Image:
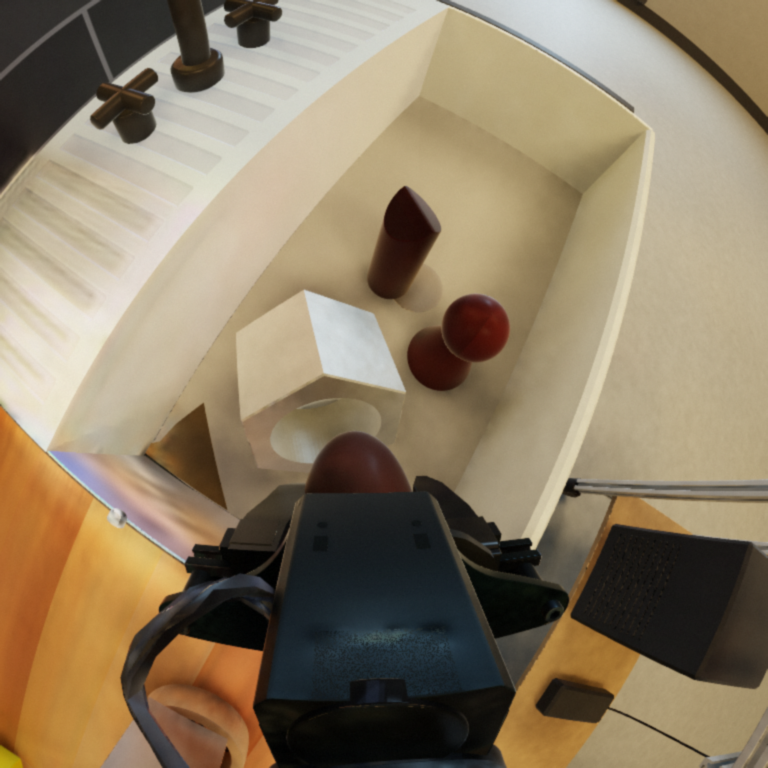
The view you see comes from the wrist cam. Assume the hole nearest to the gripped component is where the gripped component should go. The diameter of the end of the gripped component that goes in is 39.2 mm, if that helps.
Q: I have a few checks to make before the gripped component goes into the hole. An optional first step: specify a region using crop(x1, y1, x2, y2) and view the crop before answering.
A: crop(170, 280, 480, 590)
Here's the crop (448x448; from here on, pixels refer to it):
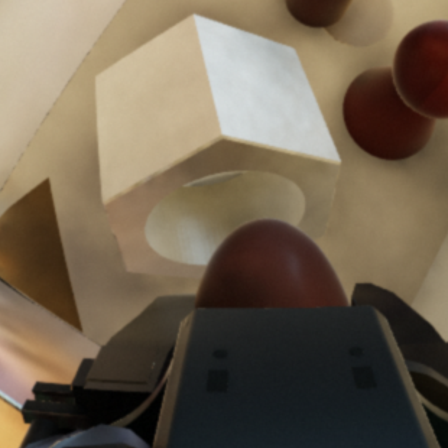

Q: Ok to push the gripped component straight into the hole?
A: Not yet. Swing the gripped component's tail end 10° right and 9° towards the camera, pivoting on its leading end. Shift the gripped component 9.4 mm left and 7.0 mm away from the camera. Then push it straight in.
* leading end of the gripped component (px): (262, 221)
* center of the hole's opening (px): (226, 222)
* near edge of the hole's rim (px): (211, 175)
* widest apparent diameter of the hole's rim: 164 px
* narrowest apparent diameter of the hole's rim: 88 px
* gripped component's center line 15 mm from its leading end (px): (267, 277)
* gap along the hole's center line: 6.9 mm
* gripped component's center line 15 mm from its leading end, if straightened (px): (277, 272)
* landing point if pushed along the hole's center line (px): (256, 200)
